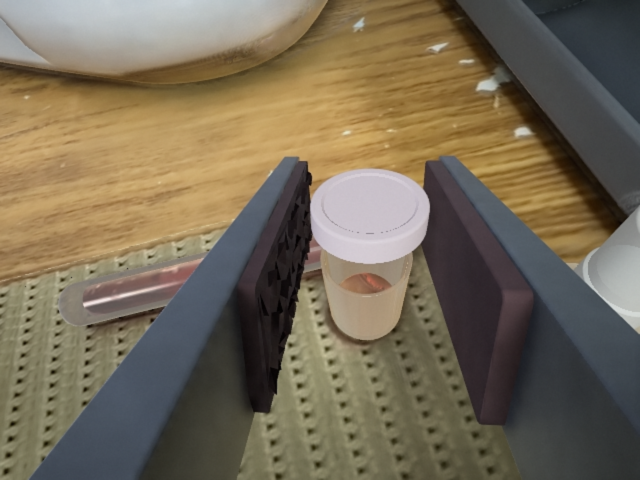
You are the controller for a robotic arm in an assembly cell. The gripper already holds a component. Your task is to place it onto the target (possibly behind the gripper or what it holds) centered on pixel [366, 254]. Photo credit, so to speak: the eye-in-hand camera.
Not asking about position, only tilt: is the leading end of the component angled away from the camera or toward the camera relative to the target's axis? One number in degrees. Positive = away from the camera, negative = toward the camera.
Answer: -14.0
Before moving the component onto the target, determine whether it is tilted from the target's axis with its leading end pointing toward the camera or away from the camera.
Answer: Toward
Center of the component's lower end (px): (368, 222)
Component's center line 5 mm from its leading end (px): (368, 203)
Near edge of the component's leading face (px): (367, 264)
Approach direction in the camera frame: [0.08, 0.53, 0.84]
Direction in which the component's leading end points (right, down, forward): [0.06, 0.72, 0.69]
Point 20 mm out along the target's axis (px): (367, 202)
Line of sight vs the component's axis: 48.5 deg
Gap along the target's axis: 0.0130 m
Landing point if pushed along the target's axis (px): (367, 254)
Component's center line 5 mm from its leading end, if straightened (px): (368, 208)
